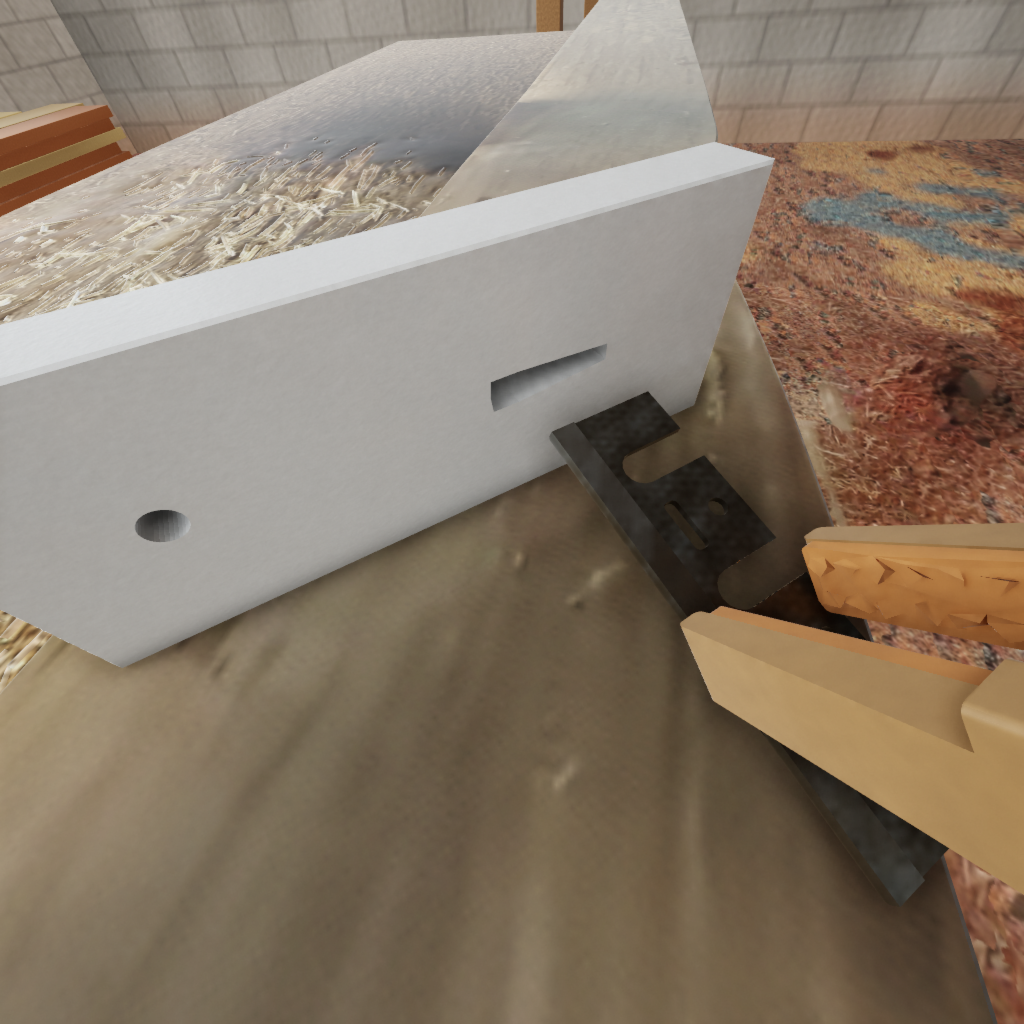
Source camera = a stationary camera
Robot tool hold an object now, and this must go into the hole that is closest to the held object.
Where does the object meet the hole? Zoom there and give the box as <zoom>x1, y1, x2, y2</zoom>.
<zoom>360, 230, 870, 740</zoom>
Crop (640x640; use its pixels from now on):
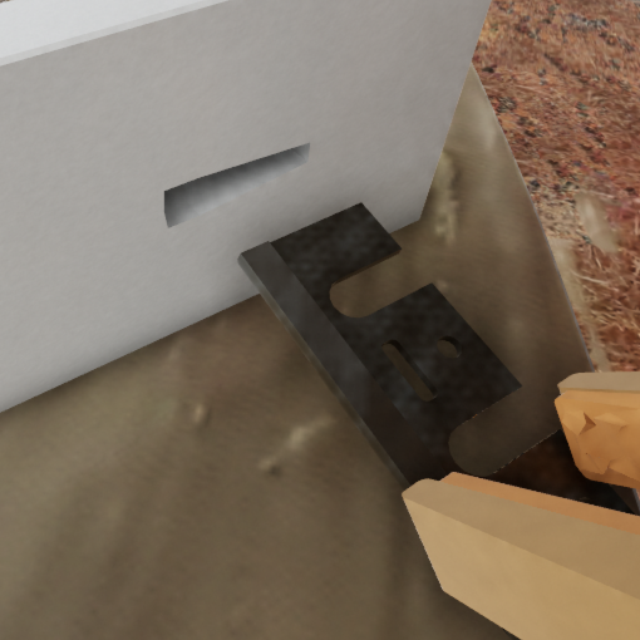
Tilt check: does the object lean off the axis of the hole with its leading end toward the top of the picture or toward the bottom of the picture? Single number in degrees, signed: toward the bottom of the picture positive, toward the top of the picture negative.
-8
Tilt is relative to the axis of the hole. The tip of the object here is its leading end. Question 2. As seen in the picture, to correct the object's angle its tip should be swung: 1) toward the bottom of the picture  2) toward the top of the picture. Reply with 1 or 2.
1
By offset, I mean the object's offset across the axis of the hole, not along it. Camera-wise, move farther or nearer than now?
Nearer
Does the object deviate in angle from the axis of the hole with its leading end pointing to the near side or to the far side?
near side
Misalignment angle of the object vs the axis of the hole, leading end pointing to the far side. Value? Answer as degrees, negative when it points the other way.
-11
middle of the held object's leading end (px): (300,231)
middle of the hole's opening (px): (239,181)
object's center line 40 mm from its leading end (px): (465,436)
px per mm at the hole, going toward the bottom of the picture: 6.0
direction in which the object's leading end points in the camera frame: [-0.50, -0.79, 0.36]
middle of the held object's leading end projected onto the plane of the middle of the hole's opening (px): (253,188)
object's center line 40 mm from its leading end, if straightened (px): (494,406)
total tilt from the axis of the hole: 14°
